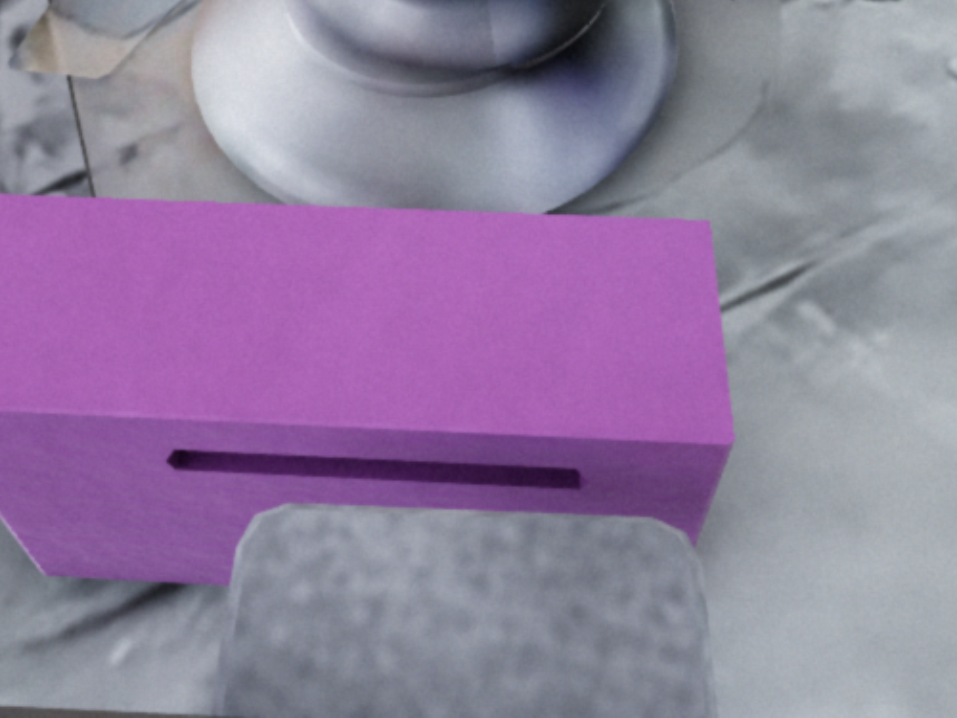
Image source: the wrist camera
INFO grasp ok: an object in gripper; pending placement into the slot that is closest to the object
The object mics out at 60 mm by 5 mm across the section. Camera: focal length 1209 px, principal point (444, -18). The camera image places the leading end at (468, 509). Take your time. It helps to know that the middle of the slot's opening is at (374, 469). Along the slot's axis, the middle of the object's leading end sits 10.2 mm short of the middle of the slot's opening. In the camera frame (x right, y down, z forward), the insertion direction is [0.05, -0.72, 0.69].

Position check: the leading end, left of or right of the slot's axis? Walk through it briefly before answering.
Leading end at (468, 509), slot at (374, 469)
Gap along the axis ≈ 10.2 mm
Pushed straight in, it lands at (471, 434)
Its miss has a component of 94.4 px right
Scale that way ≈ 7.03 px/mm
Offset = 94.4 / 7.03 = 13.4 mm
=> Right
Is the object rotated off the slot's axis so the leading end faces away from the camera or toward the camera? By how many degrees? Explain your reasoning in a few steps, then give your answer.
Leading end at (468, 509)
20 mm back along its center line: (464, 677)
If it were straight, that would be at (462, 679)
The difference has a component of 1.2 px toward the camera
At about 2.32 px/mm, that's 1.2 / 2.32 = 0.5 mm
Its back end leans asin(0.5 / 20) = 1° that way, so its leading end points away from the camera
=> 1° away
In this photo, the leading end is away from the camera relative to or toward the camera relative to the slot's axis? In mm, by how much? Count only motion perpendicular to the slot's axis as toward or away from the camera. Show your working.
Leading end at (468, 509), slot at (374, 469)
Gap along the axis ≈ 10.2 mm
Pushed straight in, it lands at (471, 434)
Its miss has a component of 42.1 px toward the camera
Scale that way ≈ 2.89 px/mm
Offset = 42.1 / 2.89 = 14.6 mm
=> 14.6 mm toward
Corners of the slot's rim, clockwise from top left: (159, 448), (588, 469), (584, 489), (169, 469)
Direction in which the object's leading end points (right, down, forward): [0.04, -0.70, 0.71]
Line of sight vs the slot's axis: 68°
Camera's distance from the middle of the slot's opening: 19.1 cm
